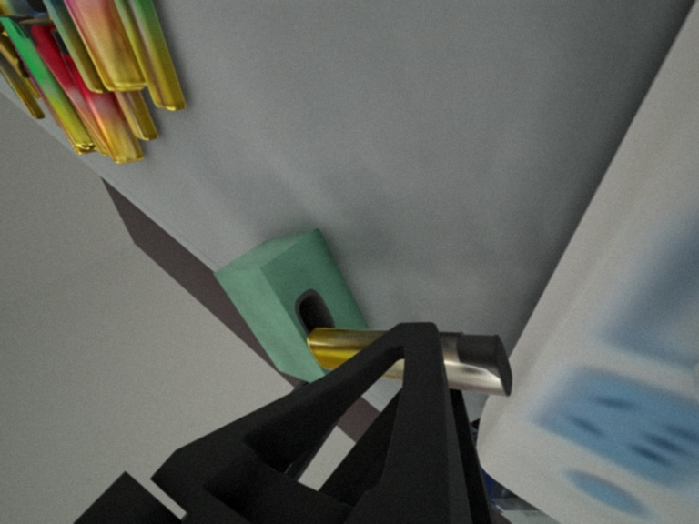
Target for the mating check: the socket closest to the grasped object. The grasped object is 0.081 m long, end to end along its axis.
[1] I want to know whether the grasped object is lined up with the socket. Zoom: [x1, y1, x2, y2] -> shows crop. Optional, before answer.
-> [200, 260, 380, 440]
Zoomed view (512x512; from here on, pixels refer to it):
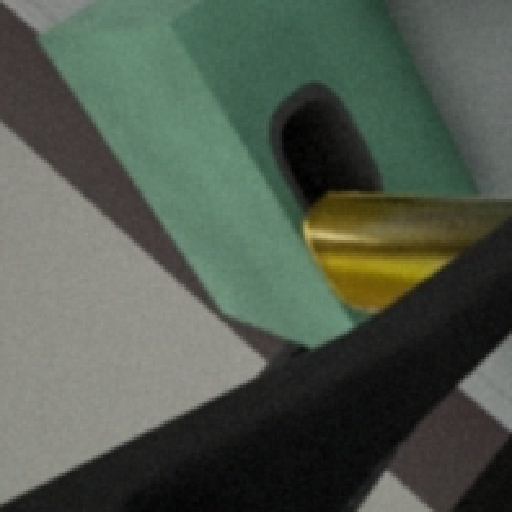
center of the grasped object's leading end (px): (335, 250)
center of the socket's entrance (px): (329, 166)
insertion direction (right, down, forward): [-0.70, 0.06, 0.71]
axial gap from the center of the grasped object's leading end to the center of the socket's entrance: 0.007 m
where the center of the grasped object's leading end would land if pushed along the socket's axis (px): (311, 244)
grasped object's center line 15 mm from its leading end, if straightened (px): (396, 265)
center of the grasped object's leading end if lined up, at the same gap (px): (354, 169)

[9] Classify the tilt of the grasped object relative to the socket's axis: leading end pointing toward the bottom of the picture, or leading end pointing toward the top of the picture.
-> down

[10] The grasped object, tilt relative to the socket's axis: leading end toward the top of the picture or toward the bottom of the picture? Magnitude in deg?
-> down, 5°

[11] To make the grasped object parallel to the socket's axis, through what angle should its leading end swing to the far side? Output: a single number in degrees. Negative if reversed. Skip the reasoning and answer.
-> 4

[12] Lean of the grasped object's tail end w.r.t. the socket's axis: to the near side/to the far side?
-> far side

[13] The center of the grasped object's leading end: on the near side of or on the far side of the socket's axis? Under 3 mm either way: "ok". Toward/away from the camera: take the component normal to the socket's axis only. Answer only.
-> ok

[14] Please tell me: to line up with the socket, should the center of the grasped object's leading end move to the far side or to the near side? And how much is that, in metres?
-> far side, 0.001 m
